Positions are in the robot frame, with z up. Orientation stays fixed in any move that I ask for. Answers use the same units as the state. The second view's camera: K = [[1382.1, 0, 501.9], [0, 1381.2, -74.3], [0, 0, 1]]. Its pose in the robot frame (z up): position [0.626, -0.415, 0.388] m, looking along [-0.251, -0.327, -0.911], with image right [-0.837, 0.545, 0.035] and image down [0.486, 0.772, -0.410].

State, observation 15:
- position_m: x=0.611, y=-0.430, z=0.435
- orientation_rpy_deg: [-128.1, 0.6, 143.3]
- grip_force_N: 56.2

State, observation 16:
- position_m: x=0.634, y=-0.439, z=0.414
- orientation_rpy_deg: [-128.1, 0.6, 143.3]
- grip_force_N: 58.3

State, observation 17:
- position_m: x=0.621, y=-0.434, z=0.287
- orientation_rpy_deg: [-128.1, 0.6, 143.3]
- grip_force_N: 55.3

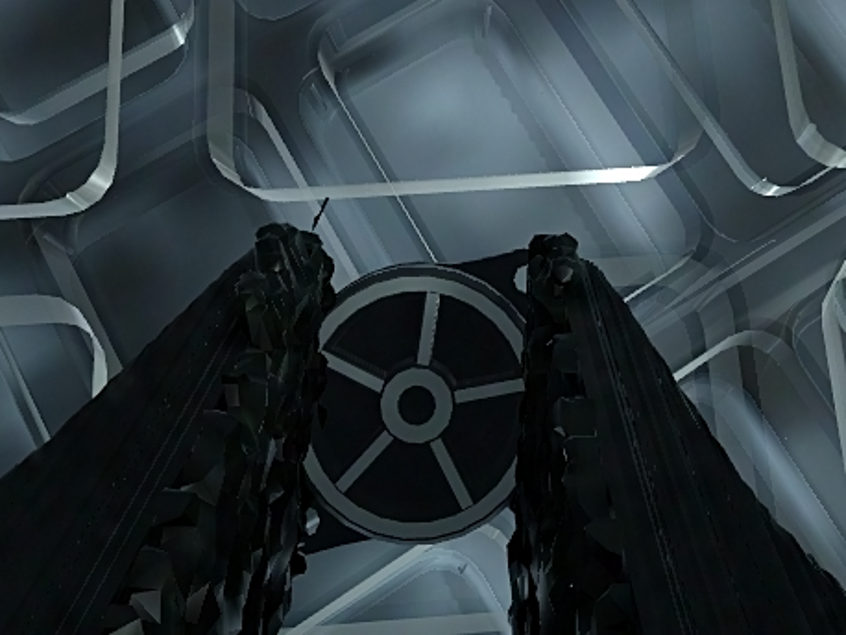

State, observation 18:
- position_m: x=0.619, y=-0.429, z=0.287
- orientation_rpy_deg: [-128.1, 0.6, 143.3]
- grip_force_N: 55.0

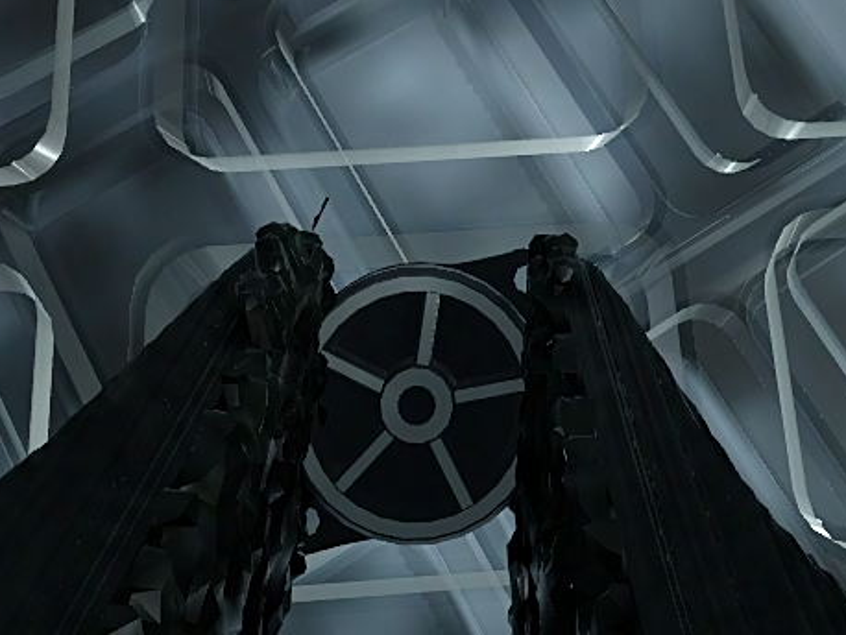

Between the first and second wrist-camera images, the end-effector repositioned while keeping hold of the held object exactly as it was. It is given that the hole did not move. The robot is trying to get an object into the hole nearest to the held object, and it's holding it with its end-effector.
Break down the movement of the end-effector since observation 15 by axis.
x=0.008, y=0.001, z=-0.148
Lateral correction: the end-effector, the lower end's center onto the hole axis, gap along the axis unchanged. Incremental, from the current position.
x=0.001, y=0.000, z=0.000
